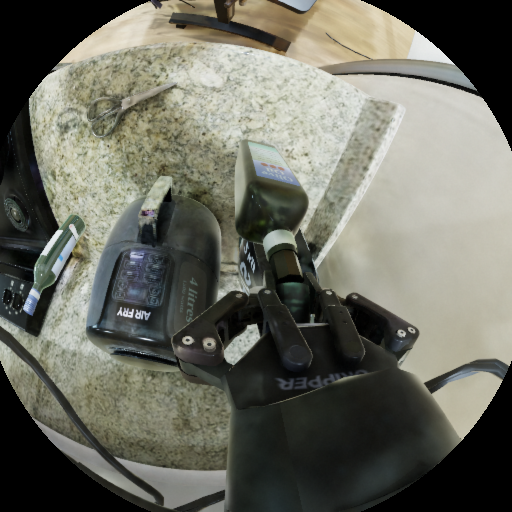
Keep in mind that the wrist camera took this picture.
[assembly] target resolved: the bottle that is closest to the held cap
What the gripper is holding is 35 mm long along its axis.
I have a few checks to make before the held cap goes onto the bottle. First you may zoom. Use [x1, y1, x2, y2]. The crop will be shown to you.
[240, 230, 340, 330]
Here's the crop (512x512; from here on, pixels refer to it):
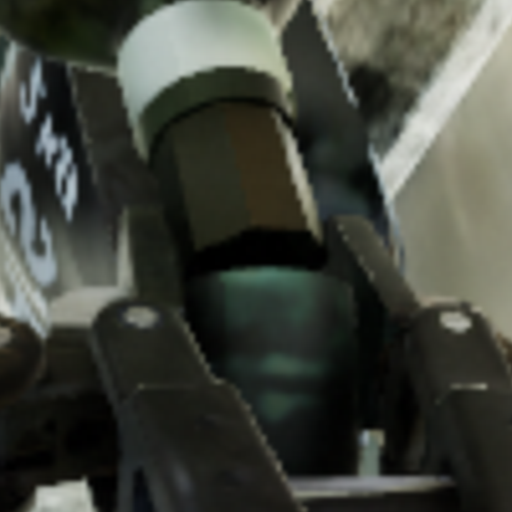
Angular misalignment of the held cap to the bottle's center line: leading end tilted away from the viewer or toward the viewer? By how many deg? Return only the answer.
Toward, 14 degrees
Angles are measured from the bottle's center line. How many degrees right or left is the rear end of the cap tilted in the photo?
12° left.
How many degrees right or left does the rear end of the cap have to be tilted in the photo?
12° right.
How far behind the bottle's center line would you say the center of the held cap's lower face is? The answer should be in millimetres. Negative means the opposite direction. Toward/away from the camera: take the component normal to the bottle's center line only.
0
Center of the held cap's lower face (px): (257, 297)
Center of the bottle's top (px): (253, 272)
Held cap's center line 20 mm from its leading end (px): (260, 421)
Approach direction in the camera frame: [-0.10, -0.74, 0.67]
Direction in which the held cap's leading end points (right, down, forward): [0.04, -0.90, 0.44]
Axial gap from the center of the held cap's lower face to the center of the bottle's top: 5 mm
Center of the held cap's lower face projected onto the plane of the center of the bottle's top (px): (251, 272)
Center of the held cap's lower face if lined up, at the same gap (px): (260, 297)
